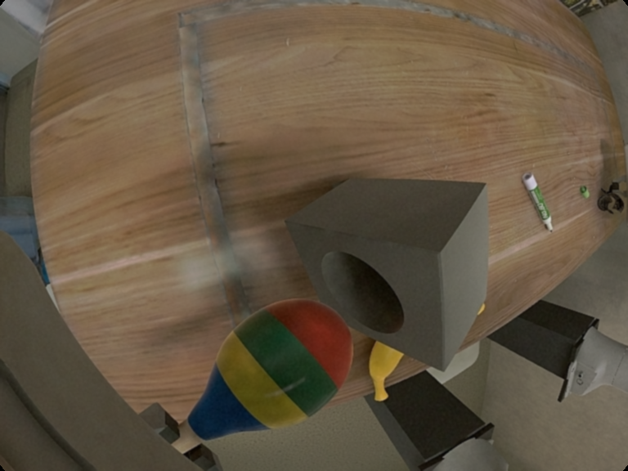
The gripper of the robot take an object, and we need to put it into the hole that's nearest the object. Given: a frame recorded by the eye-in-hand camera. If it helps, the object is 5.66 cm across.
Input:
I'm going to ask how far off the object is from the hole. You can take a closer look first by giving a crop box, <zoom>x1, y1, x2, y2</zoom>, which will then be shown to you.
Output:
<zoom>100, 131, 440, 471</zoom>
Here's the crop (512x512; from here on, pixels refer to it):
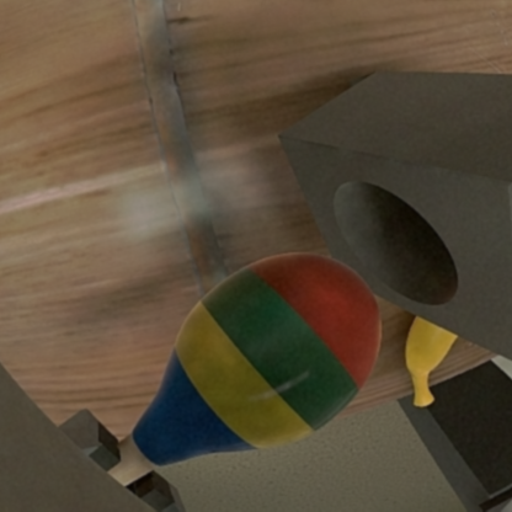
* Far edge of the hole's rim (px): (368, 269)

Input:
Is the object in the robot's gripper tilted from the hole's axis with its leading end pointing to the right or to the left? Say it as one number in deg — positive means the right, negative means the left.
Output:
1

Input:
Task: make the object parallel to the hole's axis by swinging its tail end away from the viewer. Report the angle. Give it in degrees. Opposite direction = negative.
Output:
-5

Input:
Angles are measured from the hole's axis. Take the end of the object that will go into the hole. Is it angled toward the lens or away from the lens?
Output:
Toward the lens
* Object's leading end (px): (359, 278)
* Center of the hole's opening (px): (391, 247)
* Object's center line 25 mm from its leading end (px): (304, 327)
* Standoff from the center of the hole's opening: 18.9 mm

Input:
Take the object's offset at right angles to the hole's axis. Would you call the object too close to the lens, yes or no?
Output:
Yes

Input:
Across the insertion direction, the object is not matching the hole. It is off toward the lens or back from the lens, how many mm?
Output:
Toward the lens, 3.7 mm.
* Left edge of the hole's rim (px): (335, 192)
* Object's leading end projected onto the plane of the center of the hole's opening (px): (394, 244)
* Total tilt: 5°
